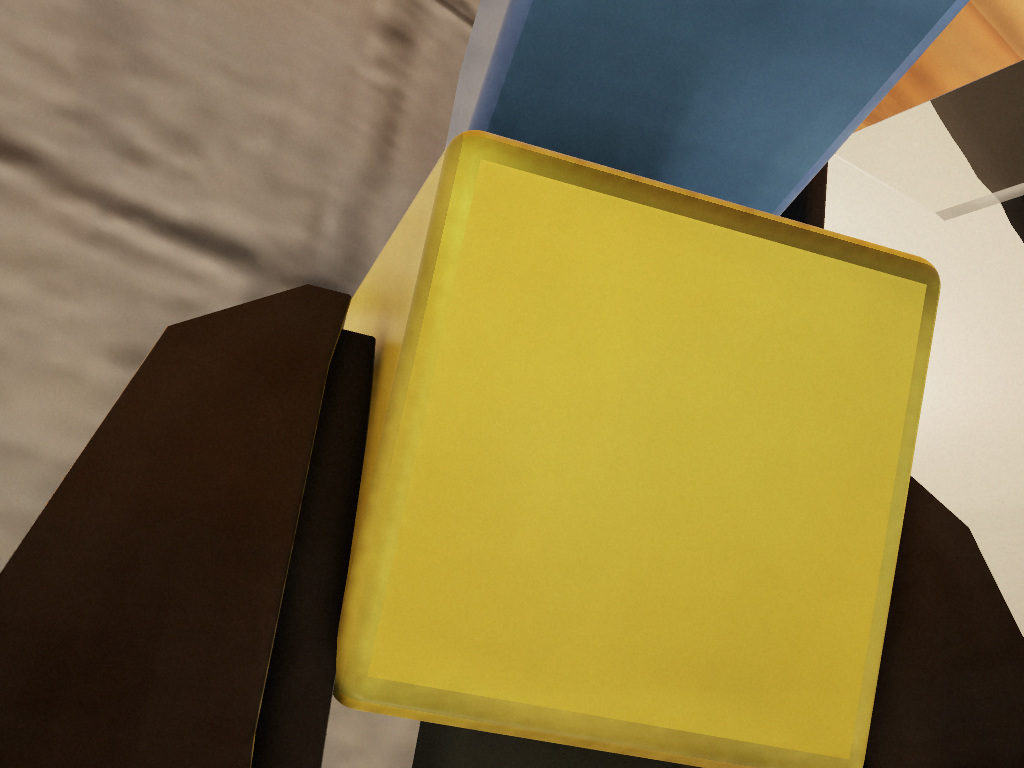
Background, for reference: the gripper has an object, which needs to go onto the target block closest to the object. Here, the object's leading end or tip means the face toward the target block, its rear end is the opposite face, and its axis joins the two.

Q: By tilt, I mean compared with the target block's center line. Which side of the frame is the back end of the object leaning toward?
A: Left
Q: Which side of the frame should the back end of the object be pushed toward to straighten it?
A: Right
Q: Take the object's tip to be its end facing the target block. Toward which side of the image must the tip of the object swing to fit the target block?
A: Left
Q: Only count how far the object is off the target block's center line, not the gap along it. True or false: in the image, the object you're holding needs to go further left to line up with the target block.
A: False
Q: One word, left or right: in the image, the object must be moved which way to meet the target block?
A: right
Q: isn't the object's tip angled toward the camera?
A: yes
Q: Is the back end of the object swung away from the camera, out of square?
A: Yes
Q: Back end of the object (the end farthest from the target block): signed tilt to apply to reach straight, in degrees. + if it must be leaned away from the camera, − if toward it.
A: -17°
